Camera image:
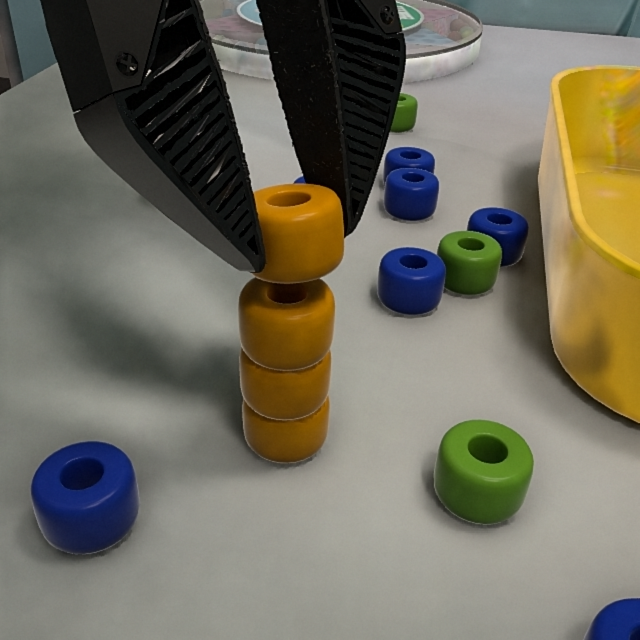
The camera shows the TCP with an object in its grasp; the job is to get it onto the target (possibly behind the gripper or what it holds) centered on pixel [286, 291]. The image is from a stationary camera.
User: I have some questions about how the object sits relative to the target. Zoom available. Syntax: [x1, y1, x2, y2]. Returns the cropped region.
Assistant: [150, 140, 370, 360]
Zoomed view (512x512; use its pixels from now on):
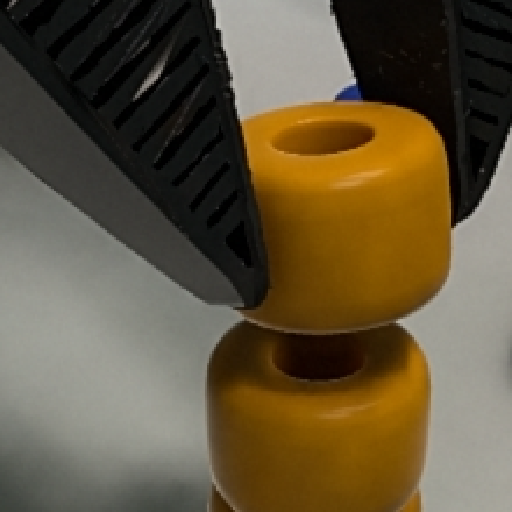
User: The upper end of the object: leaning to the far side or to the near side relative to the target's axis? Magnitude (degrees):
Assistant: far side, 6°
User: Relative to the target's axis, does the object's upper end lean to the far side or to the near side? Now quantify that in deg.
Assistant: far side, 6°
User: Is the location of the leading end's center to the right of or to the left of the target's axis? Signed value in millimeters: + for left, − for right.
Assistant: -2.0
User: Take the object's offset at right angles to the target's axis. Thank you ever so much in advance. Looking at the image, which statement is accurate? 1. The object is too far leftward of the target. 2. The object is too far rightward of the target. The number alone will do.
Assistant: 2
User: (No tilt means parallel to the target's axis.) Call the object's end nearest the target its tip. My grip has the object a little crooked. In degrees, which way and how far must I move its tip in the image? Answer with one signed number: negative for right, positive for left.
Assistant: 6°
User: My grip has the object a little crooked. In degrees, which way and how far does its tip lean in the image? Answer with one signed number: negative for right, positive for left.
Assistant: -6°
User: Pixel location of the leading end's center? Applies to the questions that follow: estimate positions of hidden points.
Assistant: (336, 288)
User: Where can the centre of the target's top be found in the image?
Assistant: (318, 352)
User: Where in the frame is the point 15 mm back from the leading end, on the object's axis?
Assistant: (325, 169)
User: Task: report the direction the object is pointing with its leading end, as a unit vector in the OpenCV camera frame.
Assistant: [0.07, 0.87, 0.50]
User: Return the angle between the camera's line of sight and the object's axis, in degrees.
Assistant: 65°
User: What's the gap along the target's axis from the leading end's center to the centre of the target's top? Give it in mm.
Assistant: 9.8 mm
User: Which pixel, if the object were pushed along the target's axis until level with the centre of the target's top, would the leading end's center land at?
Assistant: (335, 357)
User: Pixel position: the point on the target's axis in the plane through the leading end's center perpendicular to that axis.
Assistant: (319, 284)
